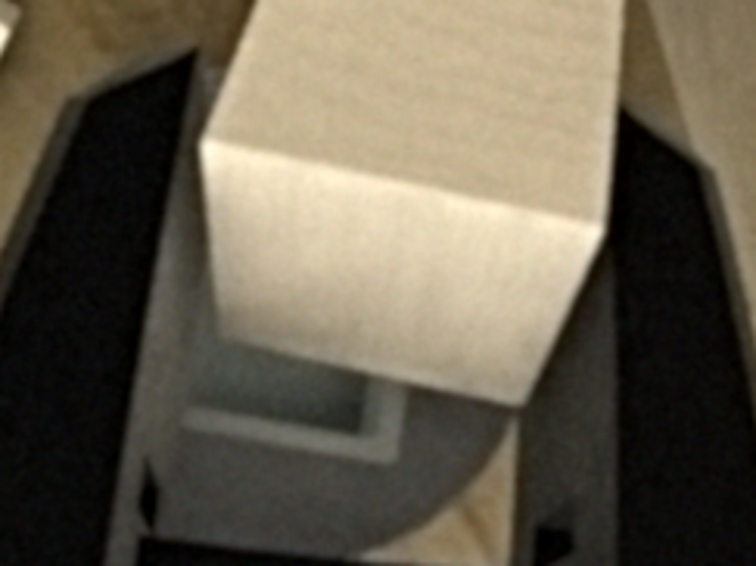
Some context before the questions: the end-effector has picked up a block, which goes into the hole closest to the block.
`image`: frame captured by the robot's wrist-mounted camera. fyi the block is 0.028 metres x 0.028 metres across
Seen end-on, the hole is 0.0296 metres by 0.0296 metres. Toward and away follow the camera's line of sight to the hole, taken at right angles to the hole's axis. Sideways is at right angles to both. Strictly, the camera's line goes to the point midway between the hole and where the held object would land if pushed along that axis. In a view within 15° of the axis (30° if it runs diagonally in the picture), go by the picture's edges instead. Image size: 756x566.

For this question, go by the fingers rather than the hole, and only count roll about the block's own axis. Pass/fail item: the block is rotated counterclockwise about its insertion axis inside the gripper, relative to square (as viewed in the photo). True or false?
False

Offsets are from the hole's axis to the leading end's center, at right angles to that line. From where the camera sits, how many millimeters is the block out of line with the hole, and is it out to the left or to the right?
10 mm, to the right

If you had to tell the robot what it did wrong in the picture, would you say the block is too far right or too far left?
I'd say it's too far right.

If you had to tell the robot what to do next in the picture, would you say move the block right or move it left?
I'd say move it left.

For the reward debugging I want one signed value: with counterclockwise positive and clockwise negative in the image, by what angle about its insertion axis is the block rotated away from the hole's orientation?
-6°

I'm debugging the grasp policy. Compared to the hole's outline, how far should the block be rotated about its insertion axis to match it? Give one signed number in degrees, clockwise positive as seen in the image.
-6°

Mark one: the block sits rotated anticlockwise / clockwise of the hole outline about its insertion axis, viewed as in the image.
clockwise

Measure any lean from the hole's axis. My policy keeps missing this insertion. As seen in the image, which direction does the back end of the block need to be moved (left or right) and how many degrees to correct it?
Right, 8 degrees

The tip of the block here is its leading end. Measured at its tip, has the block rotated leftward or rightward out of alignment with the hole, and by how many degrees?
Rightward, 8°

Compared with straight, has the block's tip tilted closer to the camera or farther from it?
Closer to the camera.
